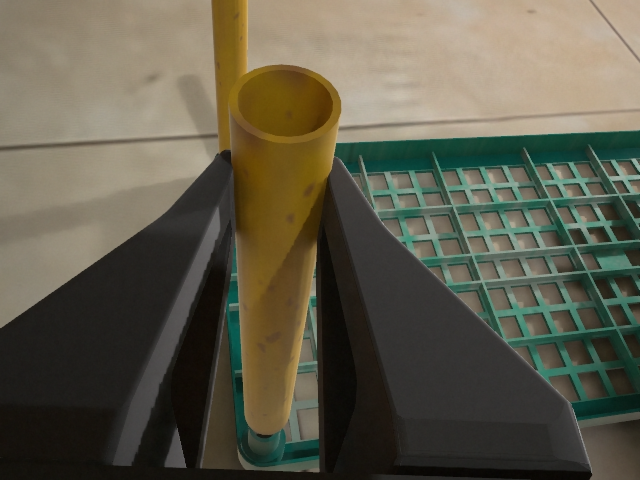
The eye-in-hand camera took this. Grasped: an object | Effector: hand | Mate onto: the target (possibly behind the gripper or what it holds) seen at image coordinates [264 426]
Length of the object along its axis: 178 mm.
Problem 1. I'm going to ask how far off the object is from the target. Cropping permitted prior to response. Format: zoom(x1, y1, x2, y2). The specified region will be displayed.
zoom(190, 330, 340, 480)
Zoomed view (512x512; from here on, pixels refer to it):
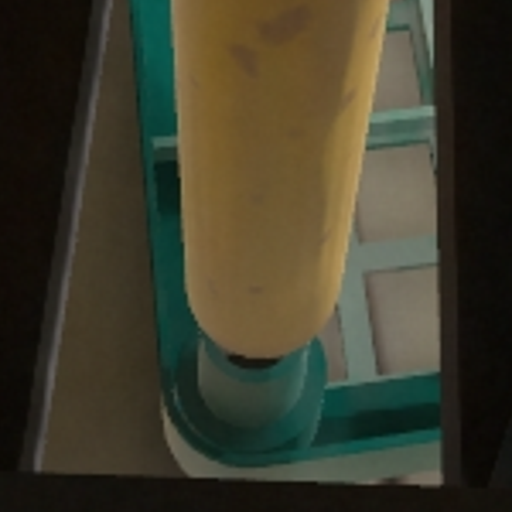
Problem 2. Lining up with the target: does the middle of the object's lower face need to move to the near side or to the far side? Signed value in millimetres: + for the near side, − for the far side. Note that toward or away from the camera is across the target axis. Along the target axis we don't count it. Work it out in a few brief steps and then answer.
Leading end at x=263, y=279, target at x=255, y=328
Gap along the axis ≈ 34.7 mm
Pushed straight on, it lands at x=255, y=360
Its miss has a component of 32.9 px to the near side
Scale that way ≈ 7.1 px/mm
Offset = 32.9 / 7.1 = 4.6 mm
Answer: -4.6
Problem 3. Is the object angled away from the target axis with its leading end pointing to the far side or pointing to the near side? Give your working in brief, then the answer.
If it were straight, the object would be seen about 19° from end-on
It's seen about 17° from end-on
Its top leans 19 - 17 = 2° to the near side, so its leading end points to the far side
Answer: far side
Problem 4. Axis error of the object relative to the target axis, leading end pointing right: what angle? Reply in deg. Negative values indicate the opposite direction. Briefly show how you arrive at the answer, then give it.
Leading end at x=263, y=279
50 mm back along its center line: x=272, y=137
If it were straight, that would be at x=279, y=123
The difference has a component of 6.0 px left
At about 9.45 px/mm, that's 6.0 / 9.45 = 0.6 mm
Its top leans asin(0.6 / 50) = 1° that way, so its leading end points right
Answer: 1
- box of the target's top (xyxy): [201, 275, 310, 383]
